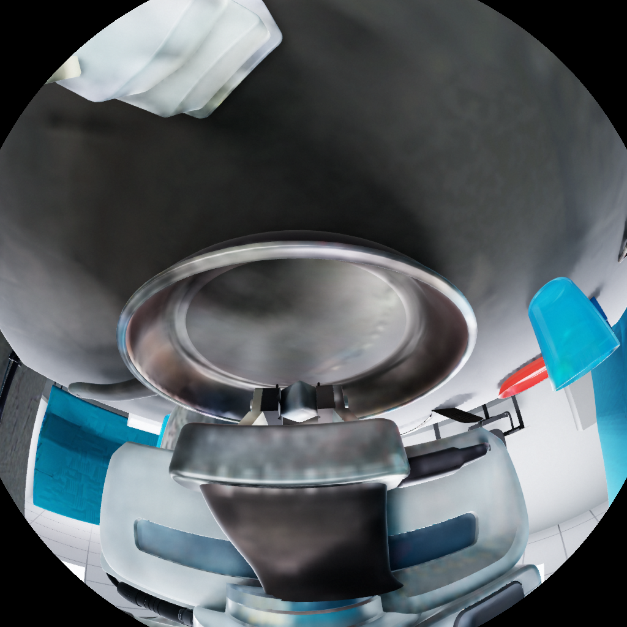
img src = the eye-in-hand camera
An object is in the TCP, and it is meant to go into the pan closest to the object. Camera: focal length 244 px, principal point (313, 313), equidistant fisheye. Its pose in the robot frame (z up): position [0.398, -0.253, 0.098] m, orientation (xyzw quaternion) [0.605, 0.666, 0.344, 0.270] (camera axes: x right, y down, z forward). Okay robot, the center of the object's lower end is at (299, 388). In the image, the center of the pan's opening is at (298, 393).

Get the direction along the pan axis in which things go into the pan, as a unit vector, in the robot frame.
[0.00, 0.00, -1.00]

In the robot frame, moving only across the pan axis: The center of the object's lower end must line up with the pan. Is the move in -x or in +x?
+x

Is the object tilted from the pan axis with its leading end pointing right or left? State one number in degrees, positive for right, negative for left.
1

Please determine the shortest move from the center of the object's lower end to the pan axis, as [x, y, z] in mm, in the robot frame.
[19.1, 0.5, 0.0]

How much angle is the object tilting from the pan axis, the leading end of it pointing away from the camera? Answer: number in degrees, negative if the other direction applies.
9

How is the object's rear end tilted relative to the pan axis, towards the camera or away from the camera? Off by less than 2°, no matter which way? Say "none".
towards

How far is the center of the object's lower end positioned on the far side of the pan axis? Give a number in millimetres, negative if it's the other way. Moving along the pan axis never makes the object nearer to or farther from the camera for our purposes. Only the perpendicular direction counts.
-19

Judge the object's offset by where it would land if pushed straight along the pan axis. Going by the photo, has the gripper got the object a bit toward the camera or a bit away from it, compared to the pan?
A bit toward the camera, 19 mm.

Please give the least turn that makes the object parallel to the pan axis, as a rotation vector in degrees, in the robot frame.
[-2, 9, 0]

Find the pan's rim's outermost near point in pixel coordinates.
(294, 257)

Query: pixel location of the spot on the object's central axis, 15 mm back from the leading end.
(300, 411)

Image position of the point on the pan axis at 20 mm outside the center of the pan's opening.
(299, 421)

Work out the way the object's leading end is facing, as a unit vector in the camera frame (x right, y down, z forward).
[-0.05, -0.68, 0.73]

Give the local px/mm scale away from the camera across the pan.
0.5

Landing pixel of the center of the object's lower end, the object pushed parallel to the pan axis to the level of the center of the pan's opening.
(299, 382)
